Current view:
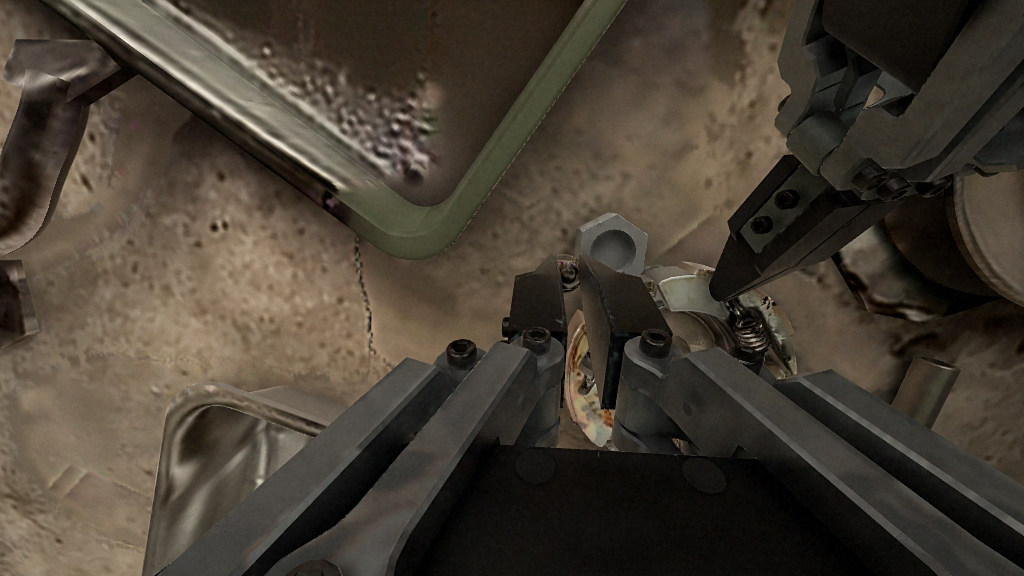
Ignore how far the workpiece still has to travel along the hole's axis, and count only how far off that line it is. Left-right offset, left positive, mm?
21.7 mm
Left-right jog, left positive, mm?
-21.7 mm
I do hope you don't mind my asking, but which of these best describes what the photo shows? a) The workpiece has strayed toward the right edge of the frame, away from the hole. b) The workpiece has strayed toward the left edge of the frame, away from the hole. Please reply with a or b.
b
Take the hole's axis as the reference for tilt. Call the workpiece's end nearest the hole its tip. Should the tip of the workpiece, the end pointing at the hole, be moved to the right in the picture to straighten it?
Yes
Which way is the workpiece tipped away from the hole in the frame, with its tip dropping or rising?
dropping
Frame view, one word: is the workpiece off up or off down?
down
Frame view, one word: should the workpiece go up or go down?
up
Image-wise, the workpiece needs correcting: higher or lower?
Higher
